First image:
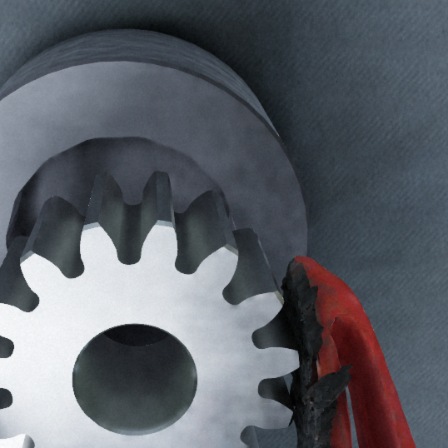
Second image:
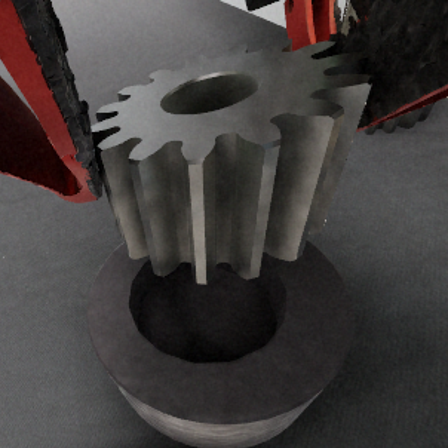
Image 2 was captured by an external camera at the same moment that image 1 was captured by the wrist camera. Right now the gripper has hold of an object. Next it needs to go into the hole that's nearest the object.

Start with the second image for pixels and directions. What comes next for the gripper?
Tilt the object's back end 3° toward the camera, pivoting on its leading end. Shift the object 2 mm left and 3 mm toward the camera. Then slide it straight in.

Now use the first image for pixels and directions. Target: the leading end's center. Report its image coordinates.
(137, 301)

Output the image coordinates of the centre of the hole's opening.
(121, 247)

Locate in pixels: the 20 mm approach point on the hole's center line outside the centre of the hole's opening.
(118, 294)

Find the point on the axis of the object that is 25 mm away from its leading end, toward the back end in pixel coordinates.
(134, 380)

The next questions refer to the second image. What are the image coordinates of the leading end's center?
(210, 213)

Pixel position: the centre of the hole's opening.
(201, 292)

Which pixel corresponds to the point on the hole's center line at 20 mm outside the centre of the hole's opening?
(199, 246)

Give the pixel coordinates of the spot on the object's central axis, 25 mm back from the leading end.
(208, 92)

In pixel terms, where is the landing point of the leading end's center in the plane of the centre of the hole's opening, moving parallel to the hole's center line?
(209, 283)

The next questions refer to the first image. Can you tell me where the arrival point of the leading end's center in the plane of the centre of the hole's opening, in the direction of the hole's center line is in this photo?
(139, 235)

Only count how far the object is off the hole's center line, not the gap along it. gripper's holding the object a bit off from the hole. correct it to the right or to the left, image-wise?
to the left

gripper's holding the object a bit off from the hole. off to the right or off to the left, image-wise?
to the right
